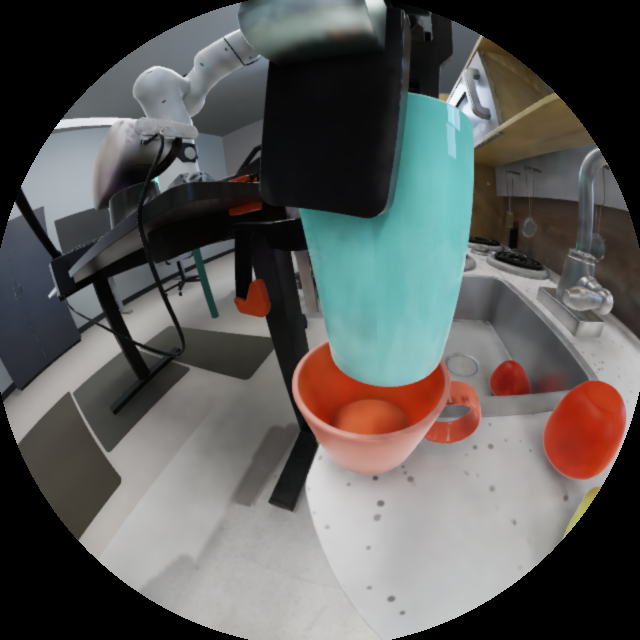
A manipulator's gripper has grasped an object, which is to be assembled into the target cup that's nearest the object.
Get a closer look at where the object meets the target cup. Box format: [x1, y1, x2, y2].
[250, 100, 640, 490]
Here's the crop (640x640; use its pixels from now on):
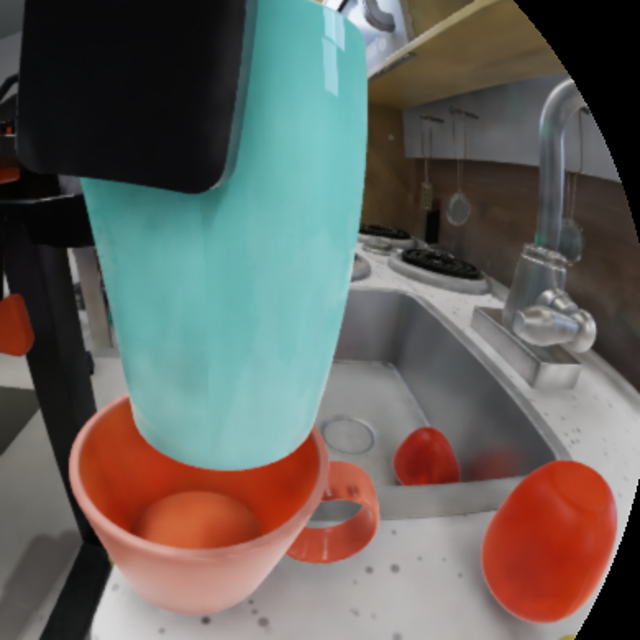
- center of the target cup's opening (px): (199, 444)
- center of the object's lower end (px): (224, 409)
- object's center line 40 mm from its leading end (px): (223, 202)
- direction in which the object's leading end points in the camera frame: [0.12, 0.88, 0.46]
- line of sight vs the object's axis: 54 degrees
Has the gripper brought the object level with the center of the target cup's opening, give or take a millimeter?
no
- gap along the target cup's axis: 1.02 cm
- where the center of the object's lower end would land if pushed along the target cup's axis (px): (221, 446)
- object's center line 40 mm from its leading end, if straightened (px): (223, 202)
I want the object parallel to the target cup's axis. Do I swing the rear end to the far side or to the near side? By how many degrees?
0 degrees
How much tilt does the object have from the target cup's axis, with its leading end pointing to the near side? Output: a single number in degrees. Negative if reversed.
0
